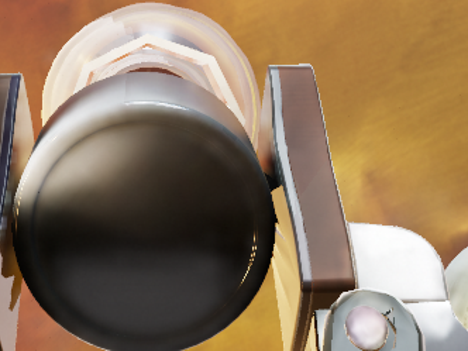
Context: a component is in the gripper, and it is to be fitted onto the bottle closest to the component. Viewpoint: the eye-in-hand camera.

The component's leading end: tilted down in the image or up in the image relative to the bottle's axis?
up

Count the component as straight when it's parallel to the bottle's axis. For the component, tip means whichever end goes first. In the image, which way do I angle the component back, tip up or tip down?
Tip down

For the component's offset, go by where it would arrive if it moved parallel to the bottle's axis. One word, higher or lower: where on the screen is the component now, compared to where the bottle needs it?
lower

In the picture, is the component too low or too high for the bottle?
It's too low in the picture.

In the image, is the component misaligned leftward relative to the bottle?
Yes

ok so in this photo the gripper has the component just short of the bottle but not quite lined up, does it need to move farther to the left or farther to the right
farther to the right

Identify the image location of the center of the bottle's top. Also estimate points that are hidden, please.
(151, 126)

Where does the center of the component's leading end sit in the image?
(143, 183)

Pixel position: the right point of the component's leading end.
(259, 182)

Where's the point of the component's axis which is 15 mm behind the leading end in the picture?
(144, 224)

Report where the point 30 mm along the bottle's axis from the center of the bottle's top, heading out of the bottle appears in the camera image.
(154, 137)

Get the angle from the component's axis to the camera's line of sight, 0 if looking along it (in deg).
21 degrees

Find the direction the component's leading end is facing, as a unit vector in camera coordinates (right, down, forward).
[-0.06, -0.11, 0.99]

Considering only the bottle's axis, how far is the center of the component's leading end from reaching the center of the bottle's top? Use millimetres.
Unclear from nearly end-on: about 0 to 16 mm. A look from the side would settle it.

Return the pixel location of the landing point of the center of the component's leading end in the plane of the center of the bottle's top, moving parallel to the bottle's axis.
(143, 178)

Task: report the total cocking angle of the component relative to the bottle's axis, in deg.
15 degrees
